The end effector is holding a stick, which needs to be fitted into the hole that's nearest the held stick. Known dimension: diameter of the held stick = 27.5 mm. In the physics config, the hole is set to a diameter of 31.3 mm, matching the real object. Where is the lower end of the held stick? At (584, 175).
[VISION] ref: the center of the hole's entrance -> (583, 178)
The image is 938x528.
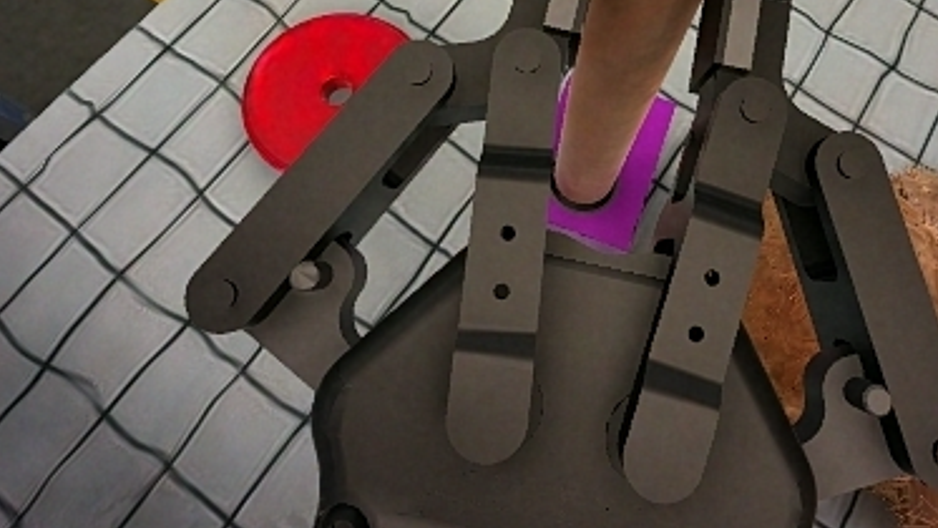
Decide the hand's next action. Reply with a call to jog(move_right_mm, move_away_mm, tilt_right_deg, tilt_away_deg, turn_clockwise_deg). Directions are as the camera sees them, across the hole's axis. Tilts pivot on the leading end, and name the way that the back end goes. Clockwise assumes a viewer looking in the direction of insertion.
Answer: jog(0.0, -0.4, -1, 0, 0)
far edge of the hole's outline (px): (591, 148)
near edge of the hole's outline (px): (574, 209)
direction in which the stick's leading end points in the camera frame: [-0.07, 0.36, 0.93]
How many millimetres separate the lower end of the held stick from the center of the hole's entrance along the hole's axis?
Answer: Hard to tell from this far: roughly 0 to 27 mm. A closer look would settle it.
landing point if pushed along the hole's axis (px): (583, 177)
